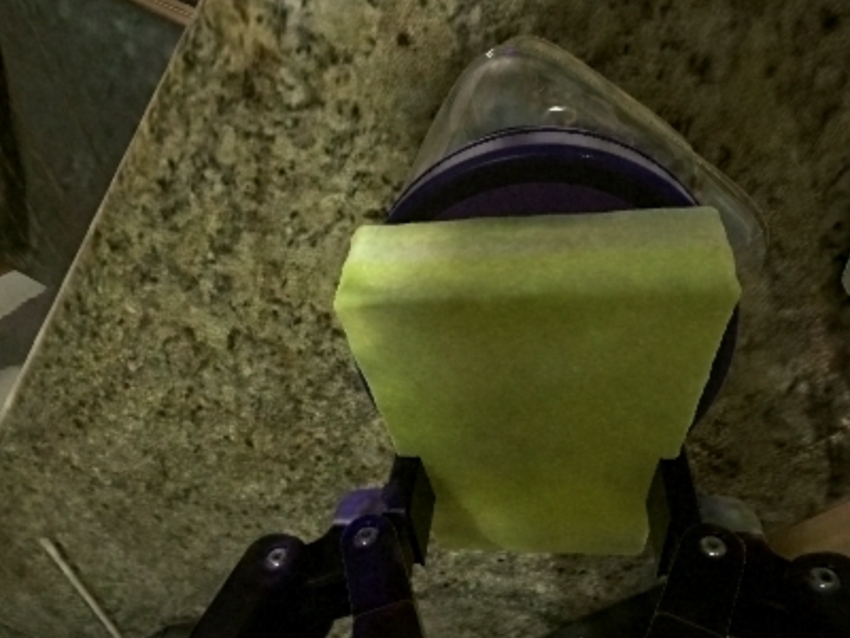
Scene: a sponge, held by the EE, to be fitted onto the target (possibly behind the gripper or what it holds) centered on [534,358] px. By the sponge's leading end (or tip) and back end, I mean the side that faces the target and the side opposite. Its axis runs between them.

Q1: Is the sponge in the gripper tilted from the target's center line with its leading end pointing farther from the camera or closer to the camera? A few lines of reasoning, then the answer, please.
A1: If it were straight, the sponge would be seen about 34° from end-on
It's seen about 53° from end-on
Its back end leans 53 - 34 = 19° farther from the camera, so its leading end points closer to the camera
Answer: closer

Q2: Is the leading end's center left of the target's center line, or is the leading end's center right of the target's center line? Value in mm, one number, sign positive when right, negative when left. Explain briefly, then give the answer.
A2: Leading end at [534, 399], target at [534, 358]
Gap along the axis ≈ 19.9 mm
Pushed straight on, it lands at [536, 363]
Its miss has a component of 2.0 px right
Scale that way ≈ 3.36 px/mm
Offset = 2.0 / 3.36 = 0.6 mm
Answer: 0.6

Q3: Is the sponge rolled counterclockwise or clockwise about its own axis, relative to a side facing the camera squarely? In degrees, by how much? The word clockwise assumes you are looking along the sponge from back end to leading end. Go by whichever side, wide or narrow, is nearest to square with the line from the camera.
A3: 2° counterclockwise

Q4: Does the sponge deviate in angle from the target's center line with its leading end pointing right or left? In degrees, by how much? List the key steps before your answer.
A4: Leading end at [534, 399]
20 mm back along its center line: [533, 463]
If it were straight, that would be at [532, 445]
The difference has a component of 1.6 px right
At about 4.08 px/mm, that's 1.6 / 4.08 = 0.4 mm
Its back end leans asin(0.4 / 20) = 1° that way, so its leading end points left
Answer: 1° left

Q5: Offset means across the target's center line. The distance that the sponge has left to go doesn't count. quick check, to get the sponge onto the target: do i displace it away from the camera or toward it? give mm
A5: toward the camera, 1.4 mm

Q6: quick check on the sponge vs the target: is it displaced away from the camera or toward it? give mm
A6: away from the camera, 1.4 mm

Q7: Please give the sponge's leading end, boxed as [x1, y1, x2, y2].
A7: [349, 200, 724, 498]

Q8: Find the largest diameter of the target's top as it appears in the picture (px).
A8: 386

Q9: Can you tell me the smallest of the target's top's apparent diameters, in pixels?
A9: 344

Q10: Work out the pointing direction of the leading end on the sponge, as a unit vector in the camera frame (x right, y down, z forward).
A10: [0.08, -0.83, 0.55]

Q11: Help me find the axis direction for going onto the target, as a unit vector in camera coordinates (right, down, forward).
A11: [0.12, -0.60, 0.79]
